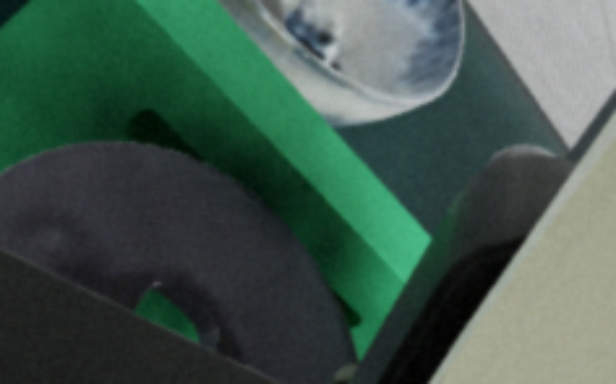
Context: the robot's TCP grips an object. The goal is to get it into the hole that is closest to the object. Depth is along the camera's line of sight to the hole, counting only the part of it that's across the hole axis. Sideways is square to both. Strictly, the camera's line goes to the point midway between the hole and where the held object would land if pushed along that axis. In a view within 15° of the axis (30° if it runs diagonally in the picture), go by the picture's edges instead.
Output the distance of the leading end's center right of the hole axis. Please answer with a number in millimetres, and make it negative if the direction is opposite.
3.1
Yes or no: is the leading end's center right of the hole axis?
yes
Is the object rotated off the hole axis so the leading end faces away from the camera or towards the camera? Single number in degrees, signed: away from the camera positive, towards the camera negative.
-4
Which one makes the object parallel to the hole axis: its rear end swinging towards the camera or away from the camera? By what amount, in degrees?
towards, 4°
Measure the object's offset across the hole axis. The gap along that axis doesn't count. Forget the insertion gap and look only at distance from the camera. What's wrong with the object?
Too close to the camera.
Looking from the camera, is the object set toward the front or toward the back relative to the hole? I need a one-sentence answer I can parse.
It is set toward the front.
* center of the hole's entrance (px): (248, 230)
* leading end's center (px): (271, 221)
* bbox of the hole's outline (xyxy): [117, 104, 366, 337]
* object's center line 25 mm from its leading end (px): (220, 312)
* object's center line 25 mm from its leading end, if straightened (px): (225, 308)
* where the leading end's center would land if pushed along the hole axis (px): (276, 211)
